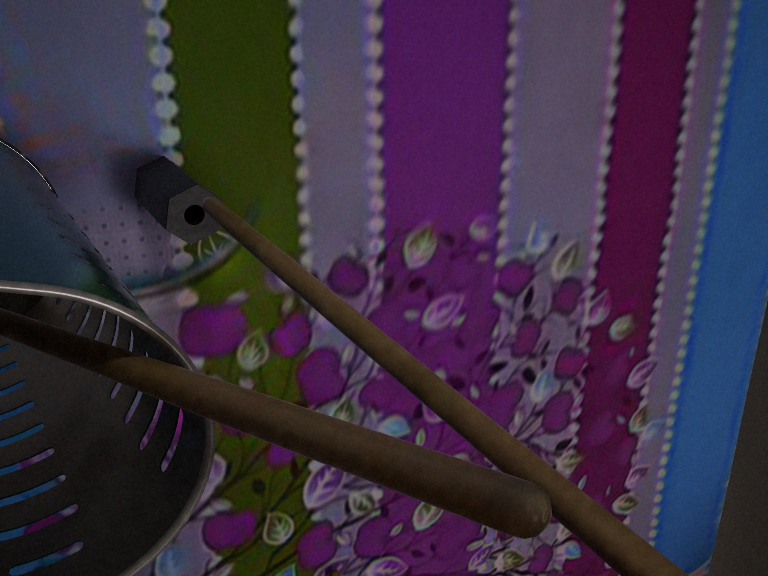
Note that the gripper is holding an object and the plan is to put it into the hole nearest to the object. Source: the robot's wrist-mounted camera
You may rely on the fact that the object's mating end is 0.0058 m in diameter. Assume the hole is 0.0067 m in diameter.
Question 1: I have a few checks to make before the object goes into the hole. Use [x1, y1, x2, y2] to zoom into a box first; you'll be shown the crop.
[140, 110, 260, 230]
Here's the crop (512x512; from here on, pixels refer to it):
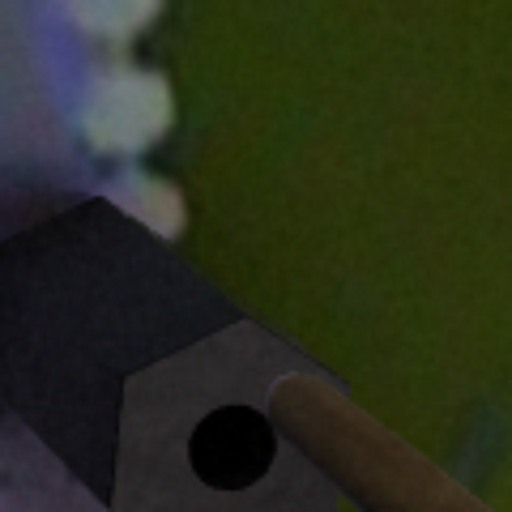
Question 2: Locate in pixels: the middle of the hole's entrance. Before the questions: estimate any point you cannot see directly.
[232, 448]
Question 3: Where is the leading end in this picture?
[285, 395]
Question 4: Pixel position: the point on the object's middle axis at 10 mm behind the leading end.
[350, 448]
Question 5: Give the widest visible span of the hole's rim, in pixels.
91
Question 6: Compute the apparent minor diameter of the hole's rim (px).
84
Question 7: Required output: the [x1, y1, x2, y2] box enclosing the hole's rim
[188, 404, 276, 491]
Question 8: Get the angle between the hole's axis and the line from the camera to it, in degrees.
25
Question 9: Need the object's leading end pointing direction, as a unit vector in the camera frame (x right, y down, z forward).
[-0.58, -0.43, 0.70]
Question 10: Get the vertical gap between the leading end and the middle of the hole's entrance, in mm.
15
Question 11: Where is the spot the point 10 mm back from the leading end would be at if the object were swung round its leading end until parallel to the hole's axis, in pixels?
[334, 436]
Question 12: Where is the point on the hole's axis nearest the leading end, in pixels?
[299, 509]
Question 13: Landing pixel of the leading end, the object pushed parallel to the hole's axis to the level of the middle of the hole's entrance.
[218, 337]
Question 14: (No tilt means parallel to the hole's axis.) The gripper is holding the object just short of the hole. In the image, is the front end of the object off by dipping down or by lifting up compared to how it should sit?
up
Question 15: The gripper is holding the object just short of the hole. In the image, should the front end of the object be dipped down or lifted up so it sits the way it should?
down
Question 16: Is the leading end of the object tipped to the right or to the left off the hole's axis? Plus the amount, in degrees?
6° left
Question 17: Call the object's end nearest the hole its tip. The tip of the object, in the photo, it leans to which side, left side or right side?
left
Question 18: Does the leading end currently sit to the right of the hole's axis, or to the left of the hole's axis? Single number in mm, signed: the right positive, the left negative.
0
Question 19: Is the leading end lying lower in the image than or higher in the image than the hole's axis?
Higher
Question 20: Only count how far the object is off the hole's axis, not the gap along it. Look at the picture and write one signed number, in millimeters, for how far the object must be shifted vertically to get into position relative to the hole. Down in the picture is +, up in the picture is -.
+9 mm
